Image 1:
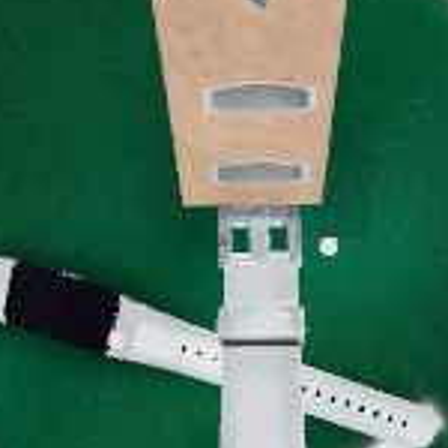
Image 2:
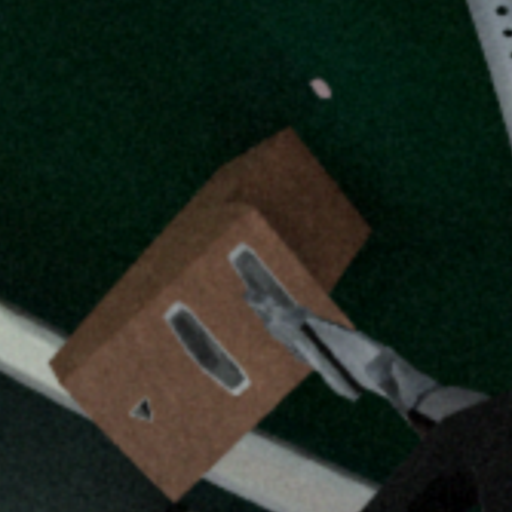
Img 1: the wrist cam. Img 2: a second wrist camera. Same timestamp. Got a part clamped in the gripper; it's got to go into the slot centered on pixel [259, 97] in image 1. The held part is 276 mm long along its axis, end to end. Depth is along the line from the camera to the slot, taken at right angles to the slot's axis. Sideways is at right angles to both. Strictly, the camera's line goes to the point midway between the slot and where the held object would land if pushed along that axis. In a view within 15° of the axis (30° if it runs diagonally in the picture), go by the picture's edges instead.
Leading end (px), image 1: (258,206)
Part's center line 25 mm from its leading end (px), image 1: (258,288)
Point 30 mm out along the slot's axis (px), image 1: (263,195)
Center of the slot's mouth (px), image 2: (206,351)
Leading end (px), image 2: (271,325)
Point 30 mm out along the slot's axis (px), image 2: (238,373)
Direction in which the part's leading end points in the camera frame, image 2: [-0.46, -0.07, 0.88]
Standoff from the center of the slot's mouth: 18.9 mm
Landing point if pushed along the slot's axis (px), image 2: (249,314)
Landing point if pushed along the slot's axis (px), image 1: (257,149)
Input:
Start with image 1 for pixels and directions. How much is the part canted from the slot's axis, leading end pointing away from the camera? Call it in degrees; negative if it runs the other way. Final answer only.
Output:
0.4
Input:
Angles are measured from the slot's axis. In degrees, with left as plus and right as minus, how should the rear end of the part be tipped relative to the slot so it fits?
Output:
-1.8°
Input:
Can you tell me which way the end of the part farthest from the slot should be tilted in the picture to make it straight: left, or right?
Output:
Right
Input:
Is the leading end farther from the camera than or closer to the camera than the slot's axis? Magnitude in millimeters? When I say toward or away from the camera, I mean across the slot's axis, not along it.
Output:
13.6 mm farther
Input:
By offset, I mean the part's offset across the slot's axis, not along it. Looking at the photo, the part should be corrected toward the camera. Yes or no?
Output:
Yes
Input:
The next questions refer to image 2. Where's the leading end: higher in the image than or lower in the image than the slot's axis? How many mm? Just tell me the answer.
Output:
12.7 mm higher
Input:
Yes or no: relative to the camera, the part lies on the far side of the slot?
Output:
Yes
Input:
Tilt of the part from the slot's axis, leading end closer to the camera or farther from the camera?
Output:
Closer
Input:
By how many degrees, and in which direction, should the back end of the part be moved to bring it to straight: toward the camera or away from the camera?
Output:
1.6°, toward the camera
